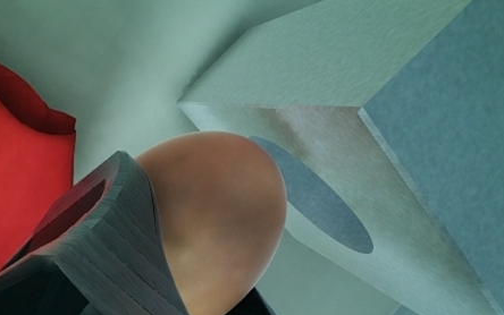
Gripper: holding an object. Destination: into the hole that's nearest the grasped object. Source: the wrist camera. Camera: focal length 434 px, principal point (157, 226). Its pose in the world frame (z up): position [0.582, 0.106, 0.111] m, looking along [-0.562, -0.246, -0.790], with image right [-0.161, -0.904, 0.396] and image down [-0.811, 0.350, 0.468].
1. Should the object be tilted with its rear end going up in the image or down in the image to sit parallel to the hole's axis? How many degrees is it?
Down, 1.4°
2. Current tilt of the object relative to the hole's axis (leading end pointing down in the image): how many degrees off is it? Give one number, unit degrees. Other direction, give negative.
+1.4
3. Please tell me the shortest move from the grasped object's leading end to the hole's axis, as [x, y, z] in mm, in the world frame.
[-22.9, -12.7, -6.1]
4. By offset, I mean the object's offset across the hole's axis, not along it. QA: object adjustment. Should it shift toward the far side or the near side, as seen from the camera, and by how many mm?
Far side, 22.8 mm
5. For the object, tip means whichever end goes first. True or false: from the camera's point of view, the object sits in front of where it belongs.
True
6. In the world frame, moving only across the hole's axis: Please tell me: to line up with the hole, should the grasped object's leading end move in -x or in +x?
-x
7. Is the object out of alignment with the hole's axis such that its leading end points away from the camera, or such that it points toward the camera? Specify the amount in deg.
Toward, 0.5°
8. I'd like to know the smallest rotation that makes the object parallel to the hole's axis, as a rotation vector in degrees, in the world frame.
[1, 1, 1]
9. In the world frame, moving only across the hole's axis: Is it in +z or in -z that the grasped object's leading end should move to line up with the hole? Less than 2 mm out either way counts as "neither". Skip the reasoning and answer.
-z
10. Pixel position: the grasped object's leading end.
(266, 153)
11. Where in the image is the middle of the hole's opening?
(305, 195)
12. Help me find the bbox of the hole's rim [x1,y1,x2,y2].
[246, 136, 373, 253]
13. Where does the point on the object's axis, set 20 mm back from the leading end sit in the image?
(202, 213)
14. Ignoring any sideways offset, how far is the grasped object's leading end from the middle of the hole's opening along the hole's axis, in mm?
4.4 mm
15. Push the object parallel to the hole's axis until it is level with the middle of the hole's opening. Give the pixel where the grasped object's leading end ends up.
(280, 139)
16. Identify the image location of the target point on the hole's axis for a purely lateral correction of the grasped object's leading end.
(293, 207)
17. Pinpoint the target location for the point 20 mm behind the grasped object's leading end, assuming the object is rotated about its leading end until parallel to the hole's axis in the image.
(203, 214)
